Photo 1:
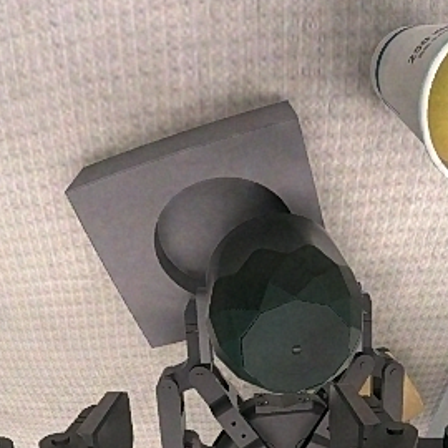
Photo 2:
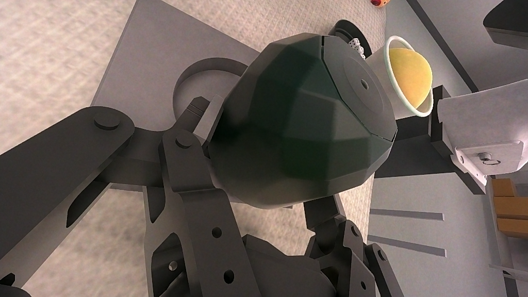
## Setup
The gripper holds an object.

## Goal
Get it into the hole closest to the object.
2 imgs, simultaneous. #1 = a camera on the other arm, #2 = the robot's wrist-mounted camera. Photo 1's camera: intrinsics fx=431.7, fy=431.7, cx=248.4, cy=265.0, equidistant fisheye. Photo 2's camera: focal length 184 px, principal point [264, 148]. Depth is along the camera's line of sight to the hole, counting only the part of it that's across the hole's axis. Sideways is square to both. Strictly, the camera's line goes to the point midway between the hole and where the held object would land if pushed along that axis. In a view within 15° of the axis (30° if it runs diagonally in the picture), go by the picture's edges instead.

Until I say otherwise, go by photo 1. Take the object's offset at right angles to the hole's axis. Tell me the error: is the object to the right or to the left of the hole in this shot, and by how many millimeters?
To the right, 25 millimeters
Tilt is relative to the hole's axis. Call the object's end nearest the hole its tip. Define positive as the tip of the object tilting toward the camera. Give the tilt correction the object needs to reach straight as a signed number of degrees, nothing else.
11
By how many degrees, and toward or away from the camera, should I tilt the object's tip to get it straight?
11 degrees, toward the camera.
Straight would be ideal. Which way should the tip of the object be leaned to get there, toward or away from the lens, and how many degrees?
Toward the lens, 11°
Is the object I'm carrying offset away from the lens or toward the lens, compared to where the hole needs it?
It's offset away from the lens.
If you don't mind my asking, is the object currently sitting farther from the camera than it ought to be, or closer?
farther
